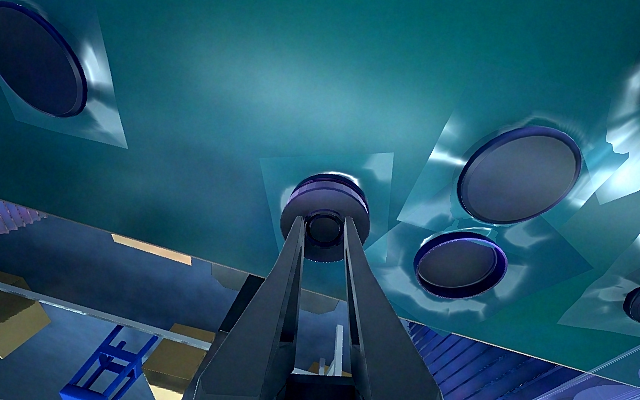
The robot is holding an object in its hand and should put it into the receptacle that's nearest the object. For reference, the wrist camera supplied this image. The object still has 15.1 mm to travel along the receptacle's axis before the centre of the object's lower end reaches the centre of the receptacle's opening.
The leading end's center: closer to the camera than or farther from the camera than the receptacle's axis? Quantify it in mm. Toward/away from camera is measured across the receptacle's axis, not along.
8 mm closer
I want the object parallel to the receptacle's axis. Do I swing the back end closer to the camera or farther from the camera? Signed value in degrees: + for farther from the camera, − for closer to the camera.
+1.3
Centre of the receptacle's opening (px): (326, 216)
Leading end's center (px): (325, 218)
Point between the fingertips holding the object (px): (324, 221)
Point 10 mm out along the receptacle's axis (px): (325, 224)
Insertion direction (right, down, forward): [0.13, -0.45, 0.88]
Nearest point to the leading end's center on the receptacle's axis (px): (324, 228)
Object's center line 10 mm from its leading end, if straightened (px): (323, 227)
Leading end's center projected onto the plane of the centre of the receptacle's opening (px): (327, 207)
